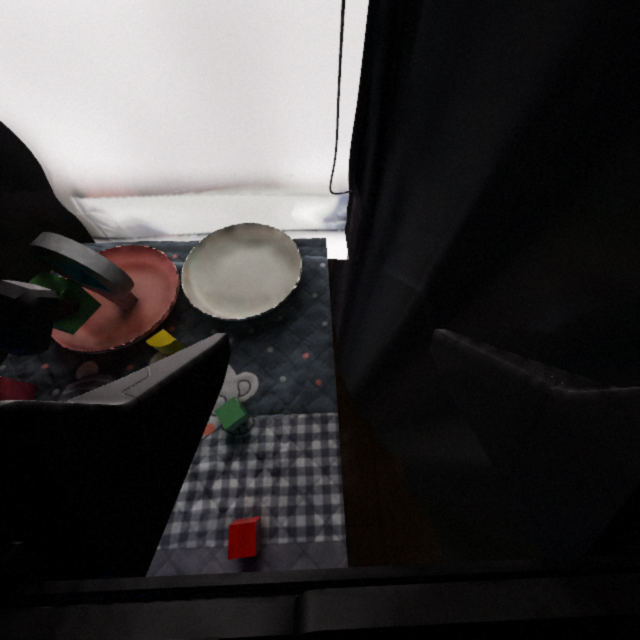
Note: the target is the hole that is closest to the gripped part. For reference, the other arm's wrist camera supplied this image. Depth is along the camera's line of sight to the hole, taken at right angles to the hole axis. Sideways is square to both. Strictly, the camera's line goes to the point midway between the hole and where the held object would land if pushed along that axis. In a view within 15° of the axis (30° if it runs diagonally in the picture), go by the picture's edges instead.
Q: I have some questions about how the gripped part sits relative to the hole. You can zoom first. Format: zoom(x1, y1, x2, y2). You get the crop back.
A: zoom(20, 230, 140, 350)
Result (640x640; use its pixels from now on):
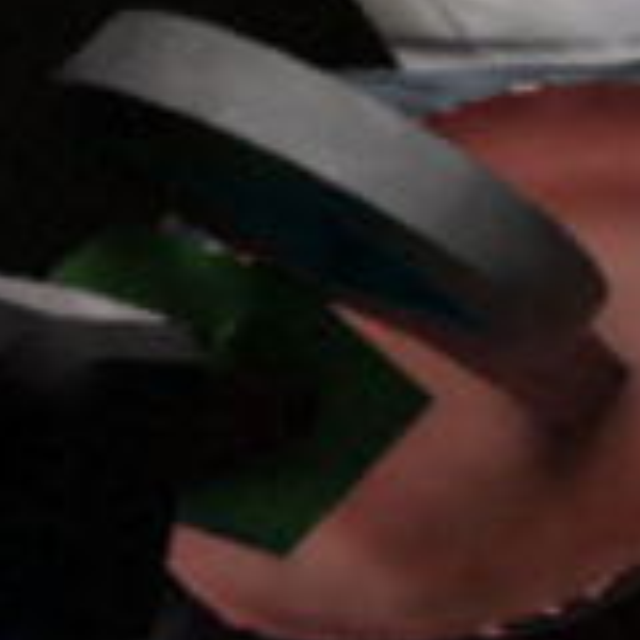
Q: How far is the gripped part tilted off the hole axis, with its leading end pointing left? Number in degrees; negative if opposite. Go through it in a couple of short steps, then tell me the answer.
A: Leading end at [285, 313]
10 mm back along its center line: [252, 344]
If it were straight, that would be at [256, 346]
The difference has a component of 5.0 px left
At about 5.48 px/mm, that's 5.0 / 5.48 = 0.9 mm
Its rear end leans asin(0.9 / 10) = 5° that way, so its leading end points right
Final answer: -5
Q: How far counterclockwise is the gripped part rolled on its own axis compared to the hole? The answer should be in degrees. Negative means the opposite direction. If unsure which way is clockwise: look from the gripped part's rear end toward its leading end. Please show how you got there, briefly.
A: Across its leading end, its midline runs from [203, 244] to [357, 374]
Matched to the hole, that would run from [203, 244] to [358, 374]
So it's rolled about 0°
Final answer: 0
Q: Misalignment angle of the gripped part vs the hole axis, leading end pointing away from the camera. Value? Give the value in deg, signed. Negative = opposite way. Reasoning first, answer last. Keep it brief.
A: If it were straight, the gripped part would be seen about 79° from end-on
It's seen about 76° from end-on
Its rear end leans 79 - 76 = 3° towards the camera, so its leading end points away from the camera
Final answer: 3
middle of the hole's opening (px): [321, 245]
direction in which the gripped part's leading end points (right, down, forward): [0.30, -0.80, 0.52]
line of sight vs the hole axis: 77°
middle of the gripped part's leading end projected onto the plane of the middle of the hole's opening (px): [335, 255]
